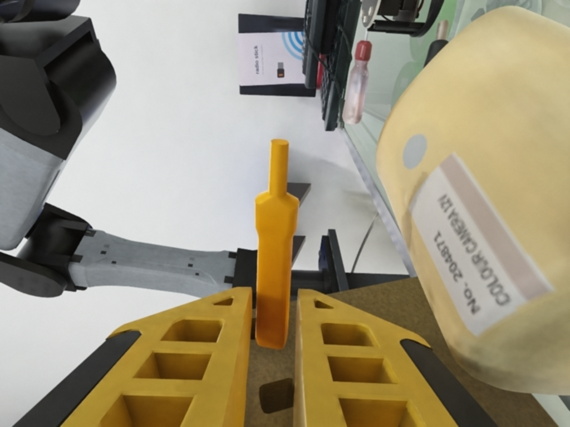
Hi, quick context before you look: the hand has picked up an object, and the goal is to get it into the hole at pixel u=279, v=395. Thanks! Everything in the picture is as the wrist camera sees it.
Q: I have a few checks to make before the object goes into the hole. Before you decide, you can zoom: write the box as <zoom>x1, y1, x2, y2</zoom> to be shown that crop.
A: <zoom>140, 187, 380, 427</zoom>
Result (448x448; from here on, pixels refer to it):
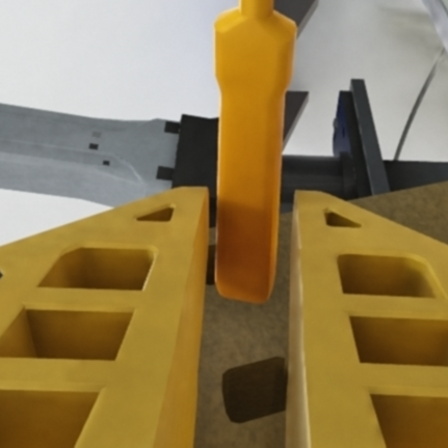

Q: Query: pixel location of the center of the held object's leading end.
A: x=245, y=287

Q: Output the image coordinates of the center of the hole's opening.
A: x=259, y=388

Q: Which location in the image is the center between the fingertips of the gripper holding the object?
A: x=251, y=208

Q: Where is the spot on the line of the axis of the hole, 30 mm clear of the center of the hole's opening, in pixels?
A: x=266, y=297

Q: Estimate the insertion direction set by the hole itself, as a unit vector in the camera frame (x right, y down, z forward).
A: [-0.05, 0.80, 0.60]

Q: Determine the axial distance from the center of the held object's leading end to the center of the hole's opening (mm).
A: 17

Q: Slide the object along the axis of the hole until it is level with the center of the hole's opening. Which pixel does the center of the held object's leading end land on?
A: x=243, y=335

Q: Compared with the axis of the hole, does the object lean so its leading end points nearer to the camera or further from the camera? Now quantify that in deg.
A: 0.5° nearer

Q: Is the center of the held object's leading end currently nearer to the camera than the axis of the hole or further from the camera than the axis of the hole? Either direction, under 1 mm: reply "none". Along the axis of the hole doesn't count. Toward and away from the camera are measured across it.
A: Further

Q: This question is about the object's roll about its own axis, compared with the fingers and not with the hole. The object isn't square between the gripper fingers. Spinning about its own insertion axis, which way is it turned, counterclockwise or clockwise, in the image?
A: clockwise

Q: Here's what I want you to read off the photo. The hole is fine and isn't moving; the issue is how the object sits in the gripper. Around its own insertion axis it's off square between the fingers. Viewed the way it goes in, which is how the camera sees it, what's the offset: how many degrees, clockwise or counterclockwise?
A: 8.1 degrees clockwise

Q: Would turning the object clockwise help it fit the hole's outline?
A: No.

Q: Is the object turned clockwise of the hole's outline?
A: Yes.

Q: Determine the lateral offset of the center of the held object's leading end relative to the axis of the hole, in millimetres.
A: 10
